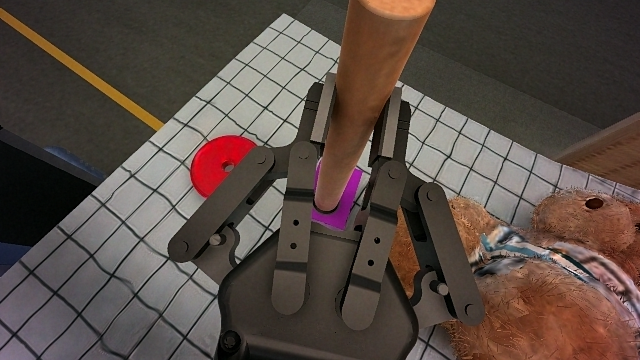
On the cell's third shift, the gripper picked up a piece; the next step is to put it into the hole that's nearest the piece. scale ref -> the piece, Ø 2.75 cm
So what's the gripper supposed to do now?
It's lined up and straight, so guide it straight in.

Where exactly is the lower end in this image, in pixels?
[326, 199]

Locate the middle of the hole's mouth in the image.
[325, 200]

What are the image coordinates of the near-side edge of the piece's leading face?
[323, 210]

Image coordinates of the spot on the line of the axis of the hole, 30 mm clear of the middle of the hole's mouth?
[328, 192]

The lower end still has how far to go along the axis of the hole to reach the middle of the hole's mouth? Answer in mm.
Unclear from this far: about 0 to 7 mm. A closer look would settle it.

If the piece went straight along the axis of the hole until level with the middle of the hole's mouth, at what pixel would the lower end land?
[326, 200]

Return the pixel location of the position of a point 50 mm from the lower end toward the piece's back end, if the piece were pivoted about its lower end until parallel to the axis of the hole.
[330, 184]
